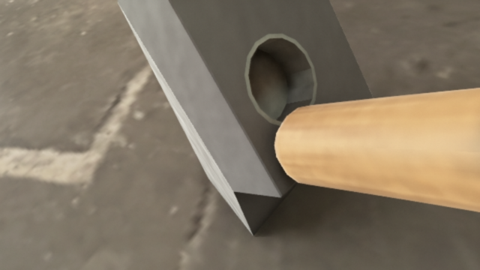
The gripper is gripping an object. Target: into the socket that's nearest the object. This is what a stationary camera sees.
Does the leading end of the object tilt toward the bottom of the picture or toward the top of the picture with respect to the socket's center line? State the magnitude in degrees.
0°
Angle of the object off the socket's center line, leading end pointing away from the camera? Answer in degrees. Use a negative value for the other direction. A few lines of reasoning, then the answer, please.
If it were straight, the object would be seen about 43° from end-on
It's seen about 36° from end-on
Its back end leans 43 - 36 = 7° nearer to the camera, so its leading end points further from the camera
Answer: 7
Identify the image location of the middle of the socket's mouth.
(283, 80)
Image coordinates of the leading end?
(299, 145)
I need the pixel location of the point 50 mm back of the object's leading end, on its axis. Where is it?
(418, 143)
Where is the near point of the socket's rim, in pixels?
(248, 83)
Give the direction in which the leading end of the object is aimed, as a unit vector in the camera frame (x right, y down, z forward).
[-0.45, 0.04, 0.89]
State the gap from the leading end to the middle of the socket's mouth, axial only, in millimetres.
4.3 mm
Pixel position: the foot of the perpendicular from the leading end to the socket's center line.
(290, 77)
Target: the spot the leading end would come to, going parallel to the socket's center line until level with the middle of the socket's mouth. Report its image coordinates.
(291, 145)
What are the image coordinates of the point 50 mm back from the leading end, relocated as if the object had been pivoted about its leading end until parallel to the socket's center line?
(433, 138)
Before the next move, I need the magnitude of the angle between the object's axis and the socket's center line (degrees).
7°
